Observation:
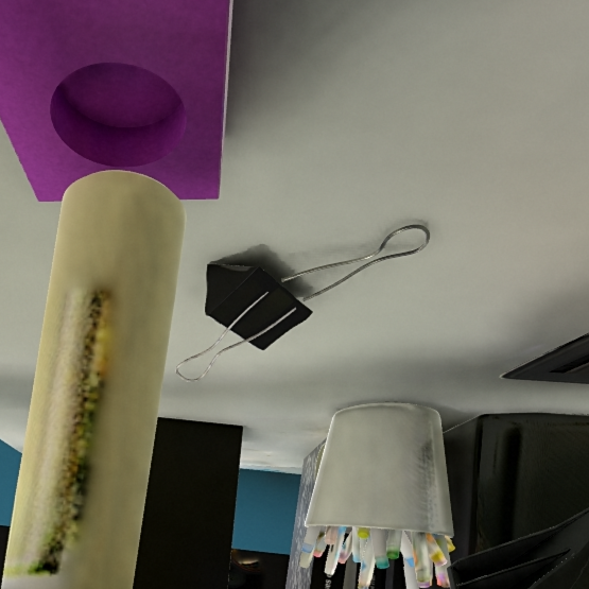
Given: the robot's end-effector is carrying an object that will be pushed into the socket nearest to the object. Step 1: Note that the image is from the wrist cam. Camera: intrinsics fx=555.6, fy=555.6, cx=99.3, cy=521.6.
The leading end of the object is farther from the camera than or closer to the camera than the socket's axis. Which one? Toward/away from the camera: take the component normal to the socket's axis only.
Closer
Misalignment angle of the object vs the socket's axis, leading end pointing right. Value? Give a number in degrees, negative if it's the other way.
0
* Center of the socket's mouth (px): (117,121)
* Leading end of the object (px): (122,204)
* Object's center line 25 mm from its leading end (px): (112,303)
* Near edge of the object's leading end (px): (127,165)
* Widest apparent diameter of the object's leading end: 117 px
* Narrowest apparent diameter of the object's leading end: 71 px
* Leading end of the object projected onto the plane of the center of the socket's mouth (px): (131,109)
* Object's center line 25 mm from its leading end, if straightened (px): (112,303)
